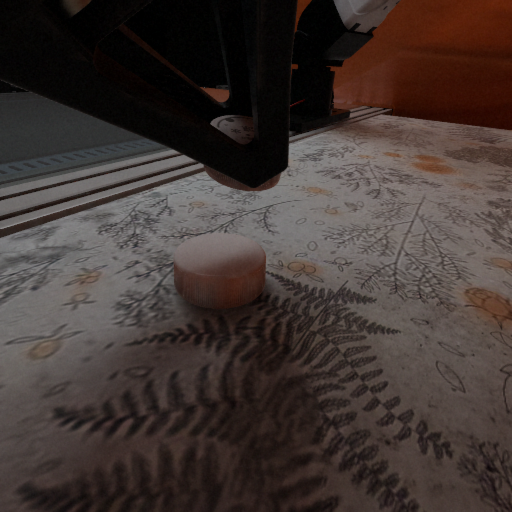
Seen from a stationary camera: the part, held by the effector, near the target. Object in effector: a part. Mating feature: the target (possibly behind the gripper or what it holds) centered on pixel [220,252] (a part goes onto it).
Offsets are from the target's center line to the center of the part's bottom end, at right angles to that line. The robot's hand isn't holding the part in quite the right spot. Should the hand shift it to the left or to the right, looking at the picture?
It should shift it to the left.
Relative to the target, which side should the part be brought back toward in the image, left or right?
Left
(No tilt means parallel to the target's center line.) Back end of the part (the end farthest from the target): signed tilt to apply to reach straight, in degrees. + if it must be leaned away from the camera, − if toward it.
12.9°
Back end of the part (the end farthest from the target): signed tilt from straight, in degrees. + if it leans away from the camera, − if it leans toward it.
-12.9°
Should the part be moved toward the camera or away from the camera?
toward the camera
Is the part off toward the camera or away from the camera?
away from the camera
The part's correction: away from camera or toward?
Toward the camera.
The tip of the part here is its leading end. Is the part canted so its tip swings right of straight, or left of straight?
Left
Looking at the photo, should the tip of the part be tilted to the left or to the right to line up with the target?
To the right.
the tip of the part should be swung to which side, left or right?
right
